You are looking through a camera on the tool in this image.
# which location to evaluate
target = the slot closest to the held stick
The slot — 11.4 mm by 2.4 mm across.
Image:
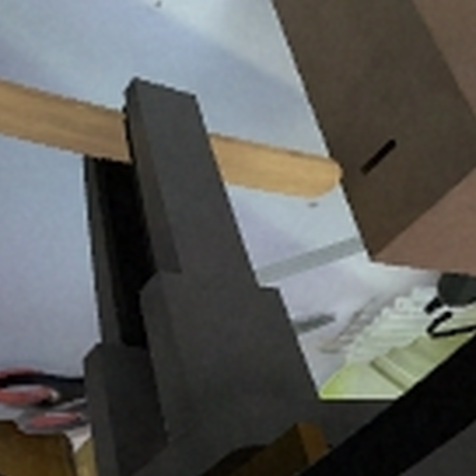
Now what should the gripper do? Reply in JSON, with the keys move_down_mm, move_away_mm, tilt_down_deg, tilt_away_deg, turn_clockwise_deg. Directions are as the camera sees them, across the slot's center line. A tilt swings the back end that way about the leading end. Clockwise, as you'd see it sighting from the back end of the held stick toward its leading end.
{"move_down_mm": -7.3, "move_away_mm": -8.0, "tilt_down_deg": -3, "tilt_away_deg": -3, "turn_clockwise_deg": 11}

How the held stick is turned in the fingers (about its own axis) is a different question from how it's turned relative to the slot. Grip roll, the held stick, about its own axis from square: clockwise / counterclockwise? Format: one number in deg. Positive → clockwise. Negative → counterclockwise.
-7
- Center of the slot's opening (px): (378, 157)
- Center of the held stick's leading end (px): (337, 181)
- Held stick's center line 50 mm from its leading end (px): (133, 140)
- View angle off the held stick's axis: 51°
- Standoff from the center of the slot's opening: 0.27 cm
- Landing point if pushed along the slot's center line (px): (345, 183)
